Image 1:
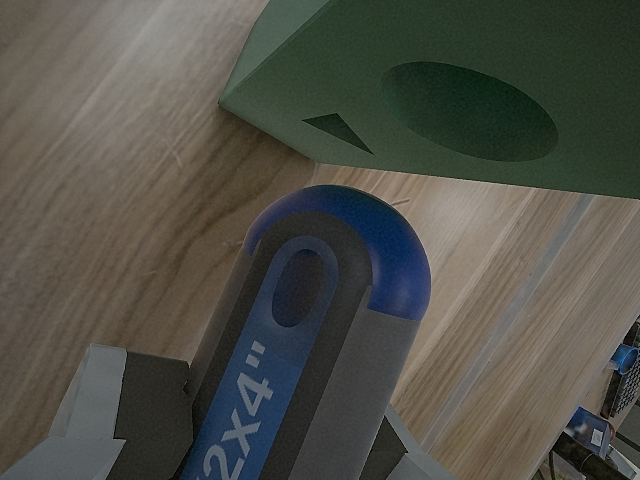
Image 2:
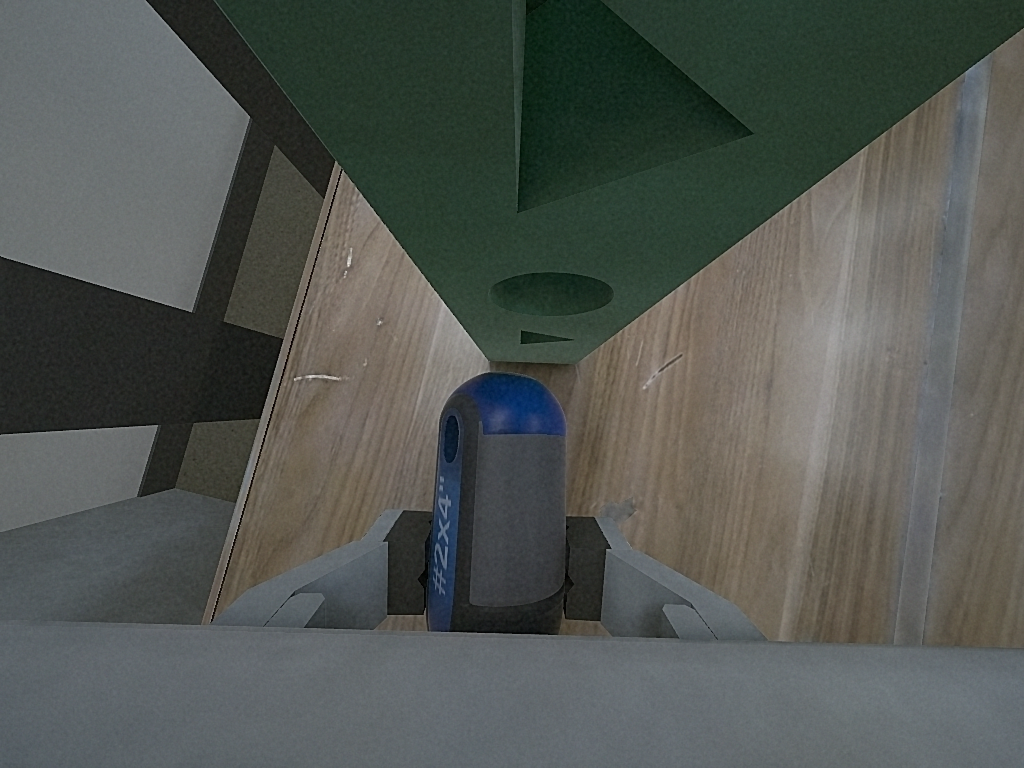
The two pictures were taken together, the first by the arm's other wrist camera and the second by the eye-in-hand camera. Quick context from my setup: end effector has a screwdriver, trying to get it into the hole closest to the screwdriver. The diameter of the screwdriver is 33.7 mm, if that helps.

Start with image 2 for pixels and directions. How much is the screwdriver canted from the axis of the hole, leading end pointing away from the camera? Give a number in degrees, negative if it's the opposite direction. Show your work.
Leading end at x=505, y=375
50 mm back along its center line: x=497, y=571
If it were straight, that would be at x=497, y=561
The difference has a component of 11.7 px towards the camera
At about 2.04 px/mm, that's 11.7 / 2.04 = 5.7 mm
Its tail end leans asin(5.7 / 50) = 7° that way, so its leading end points away from the camera
So: 7
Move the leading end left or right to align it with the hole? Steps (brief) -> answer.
Leading end at x=505, y=375, hole at x=549, y=298
Gap along the axis ≈ 22.3 mm
Pushed straight in, it lands at x=509, y=296
Its miss has a component of 40.5 px left
Scale that way ≈ 3.55 px/mm
Offset = 40.5 / 3.55 = 11.4 mm
So: right
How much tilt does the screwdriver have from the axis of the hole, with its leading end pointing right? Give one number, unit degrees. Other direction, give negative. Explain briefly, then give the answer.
Leading end at x=505, y=375
50 mm back along its center line: x=497, y=571
If it were straight, that would be at x=497, y=561
The difference has a component of 1.8 px right
At about 3.87 px/mm, that's 1.8 / 3.87 = 0.5 mm
Its tail end leans asin(0.5 / 50) = 1° that way, so its leading end points left
So: -1
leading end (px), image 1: x=364, y=198
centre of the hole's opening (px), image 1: x=458, y=119
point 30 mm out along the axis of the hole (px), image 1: x=389, y=257
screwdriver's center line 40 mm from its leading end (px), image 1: x=278, y=405
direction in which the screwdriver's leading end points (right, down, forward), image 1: [0.39, -0.92, 0.04]
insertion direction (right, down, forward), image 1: [0.44, -0.90, -0.05]
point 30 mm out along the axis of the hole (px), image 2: x=545, y=404
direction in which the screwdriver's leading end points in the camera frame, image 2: [0.04, -0.98, 0.18]
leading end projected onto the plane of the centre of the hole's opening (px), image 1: x=420, y=85
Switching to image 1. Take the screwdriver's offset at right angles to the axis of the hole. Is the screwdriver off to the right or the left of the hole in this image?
The left
